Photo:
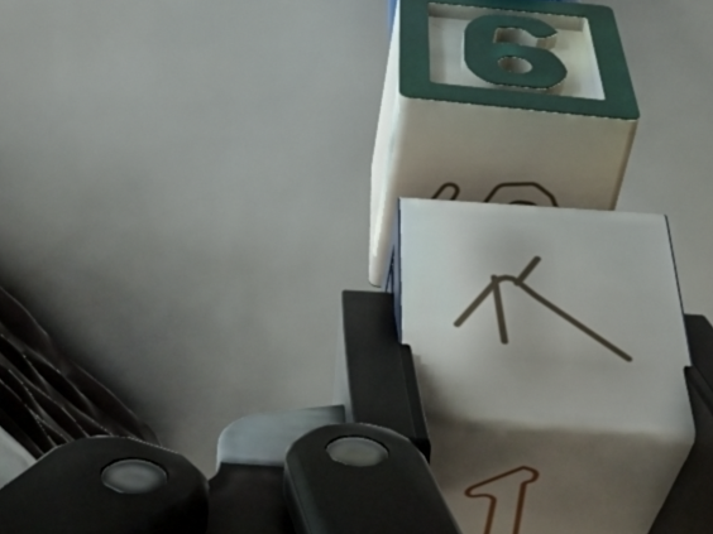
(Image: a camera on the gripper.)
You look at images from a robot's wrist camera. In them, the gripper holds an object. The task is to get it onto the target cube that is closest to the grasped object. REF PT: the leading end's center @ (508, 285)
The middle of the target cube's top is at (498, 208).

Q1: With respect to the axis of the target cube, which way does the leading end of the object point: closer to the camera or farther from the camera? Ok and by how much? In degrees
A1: closer, 12 degrees
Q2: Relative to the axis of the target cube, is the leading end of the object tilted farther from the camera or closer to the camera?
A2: closer
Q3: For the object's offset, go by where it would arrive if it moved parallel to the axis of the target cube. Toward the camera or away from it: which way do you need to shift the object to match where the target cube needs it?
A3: Toward
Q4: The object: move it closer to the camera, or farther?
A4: Closer
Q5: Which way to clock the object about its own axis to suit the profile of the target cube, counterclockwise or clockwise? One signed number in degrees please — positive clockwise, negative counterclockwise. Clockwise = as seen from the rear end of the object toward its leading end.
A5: 1
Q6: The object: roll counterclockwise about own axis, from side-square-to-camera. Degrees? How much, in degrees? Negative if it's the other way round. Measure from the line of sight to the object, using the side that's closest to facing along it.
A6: -14
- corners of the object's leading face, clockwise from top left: (397, 192), (667, 209), (605, 366), (368, 351)
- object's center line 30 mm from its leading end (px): (530, 504)
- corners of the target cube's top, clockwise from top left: (398, 95), (643, 120), (590, 311), (368, 287)
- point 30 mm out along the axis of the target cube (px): (515, 367)
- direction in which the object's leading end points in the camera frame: [0.04, -0.74, 0.67]
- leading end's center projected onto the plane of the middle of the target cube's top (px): (501, 218)
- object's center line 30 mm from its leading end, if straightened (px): (527, 467)
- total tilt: 12 degrees
